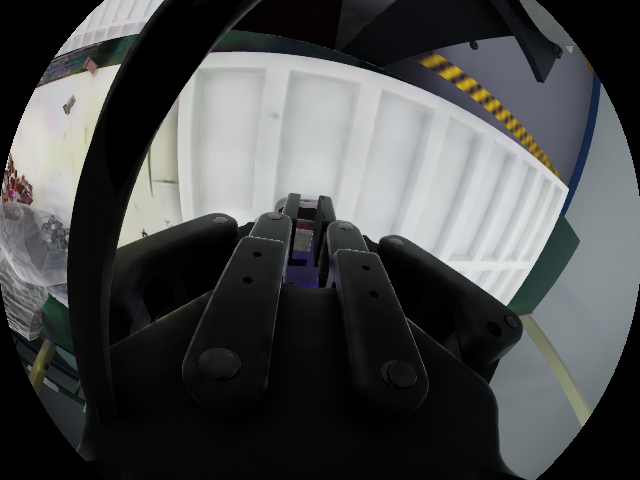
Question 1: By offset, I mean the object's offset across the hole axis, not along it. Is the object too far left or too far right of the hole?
right
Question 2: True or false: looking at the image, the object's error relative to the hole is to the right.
True
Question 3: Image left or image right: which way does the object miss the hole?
Image right
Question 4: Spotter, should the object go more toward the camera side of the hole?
No
